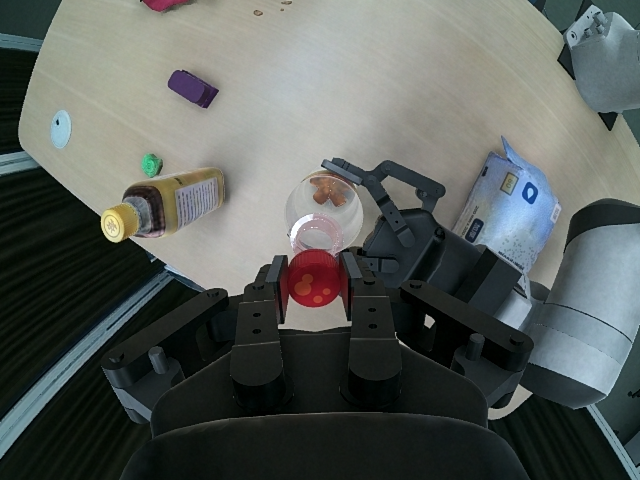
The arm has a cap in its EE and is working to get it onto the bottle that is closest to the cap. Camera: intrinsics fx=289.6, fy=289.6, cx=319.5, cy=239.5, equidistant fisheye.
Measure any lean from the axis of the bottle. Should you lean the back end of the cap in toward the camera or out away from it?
toward
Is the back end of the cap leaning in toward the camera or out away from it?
away
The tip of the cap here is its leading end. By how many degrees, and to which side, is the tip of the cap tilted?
7° to the left
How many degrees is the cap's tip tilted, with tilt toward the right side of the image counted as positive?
-7°
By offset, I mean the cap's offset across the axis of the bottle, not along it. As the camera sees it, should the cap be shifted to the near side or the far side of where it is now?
the near side
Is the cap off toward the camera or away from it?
away
